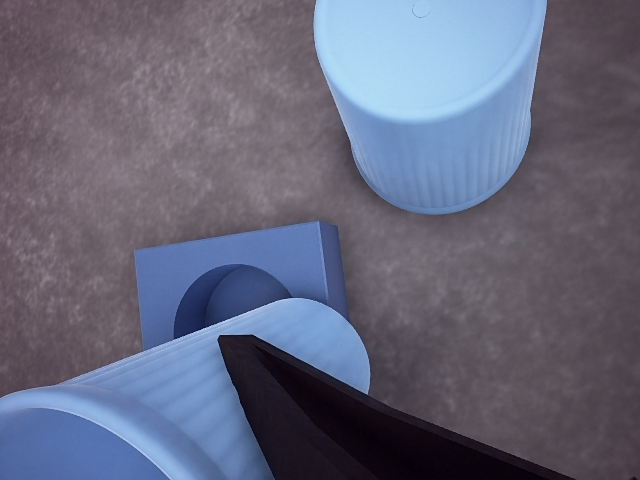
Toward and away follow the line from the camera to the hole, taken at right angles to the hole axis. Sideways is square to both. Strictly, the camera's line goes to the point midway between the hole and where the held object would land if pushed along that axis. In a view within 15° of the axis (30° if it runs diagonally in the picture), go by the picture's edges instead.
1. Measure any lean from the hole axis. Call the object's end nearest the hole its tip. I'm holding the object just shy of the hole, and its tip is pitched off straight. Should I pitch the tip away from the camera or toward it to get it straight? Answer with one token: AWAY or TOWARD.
AWAY
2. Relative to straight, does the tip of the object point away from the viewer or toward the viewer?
toward
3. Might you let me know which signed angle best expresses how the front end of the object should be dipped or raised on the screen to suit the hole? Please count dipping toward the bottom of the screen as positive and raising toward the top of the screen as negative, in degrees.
+8°
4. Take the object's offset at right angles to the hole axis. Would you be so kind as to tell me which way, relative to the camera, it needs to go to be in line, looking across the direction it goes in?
Away from the camera
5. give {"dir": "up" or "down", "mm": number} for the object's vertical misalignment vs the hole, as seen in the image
{"dir": "down", "mm": 22.5}
